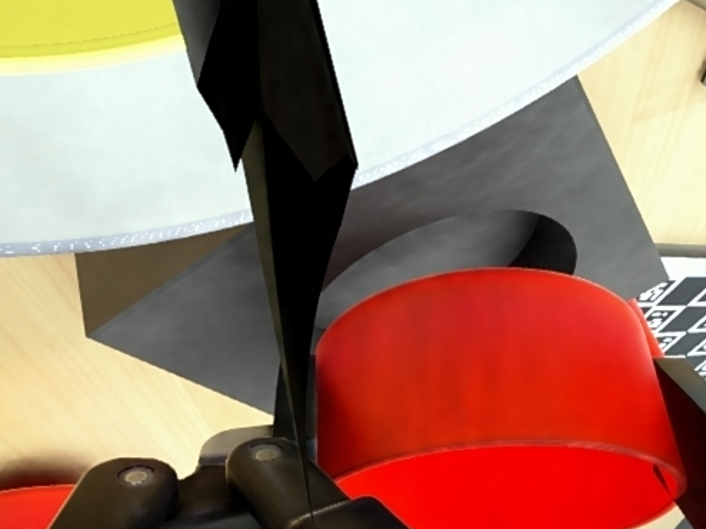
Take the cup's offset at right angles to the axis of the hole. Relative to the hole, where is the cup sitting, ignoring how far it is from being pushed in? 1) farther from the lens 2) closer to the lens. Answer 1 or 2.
2
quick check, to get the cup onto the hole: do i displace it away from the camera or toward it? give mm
away from the camera, 21.7 mm
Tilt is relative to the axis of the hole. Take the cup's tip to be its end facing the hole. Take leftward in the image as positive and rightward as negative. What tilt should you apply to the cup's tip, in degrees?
16°
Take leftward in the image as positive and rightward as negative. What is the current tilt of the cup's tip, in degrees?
-16°
